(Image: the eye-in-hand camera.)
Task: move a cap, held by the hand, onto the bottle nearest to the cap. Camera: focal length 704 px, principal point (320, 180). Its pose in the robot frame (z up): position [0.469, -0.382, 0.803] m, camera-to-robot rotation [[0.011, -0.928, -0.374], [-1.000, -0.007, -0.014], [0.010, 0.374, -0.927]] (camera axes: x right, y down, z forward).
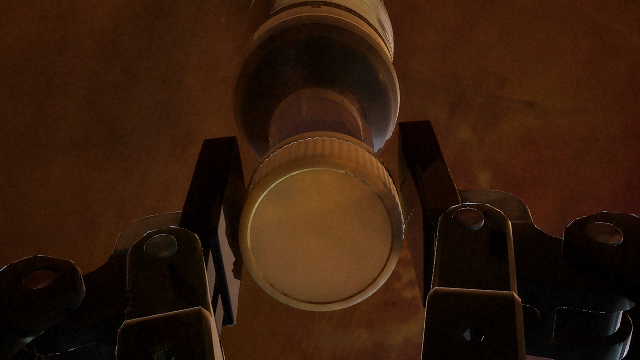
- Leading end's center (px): (321, 205)
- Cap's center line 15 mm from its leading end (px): (321, 231)
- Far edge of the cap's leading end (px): (323, 275)
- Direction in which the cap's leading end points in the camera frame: [0.00, -0.30, 0.95]
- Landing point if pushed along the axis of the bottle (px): (320, 164)

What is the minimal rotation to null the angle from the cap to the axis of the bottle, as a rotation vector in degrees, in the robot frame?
[1, -4, 0]

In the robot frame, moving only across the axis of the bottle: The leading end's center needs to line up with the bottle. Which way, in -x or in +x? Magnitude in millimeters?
0.0 mm

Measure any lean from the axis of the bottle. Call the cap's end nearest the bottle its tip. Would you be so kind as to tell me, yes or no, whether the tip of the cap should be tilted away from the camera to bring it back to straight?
No

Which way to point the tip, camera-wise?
Toward the camera.

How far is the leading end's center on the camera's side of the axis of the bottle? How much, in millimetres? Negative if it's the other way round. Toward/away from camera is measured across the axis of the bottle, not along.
0.0

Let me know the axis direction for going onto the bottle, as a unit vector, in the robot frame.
[0.00, 0.00, -1.00]
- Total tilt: 4 degrees
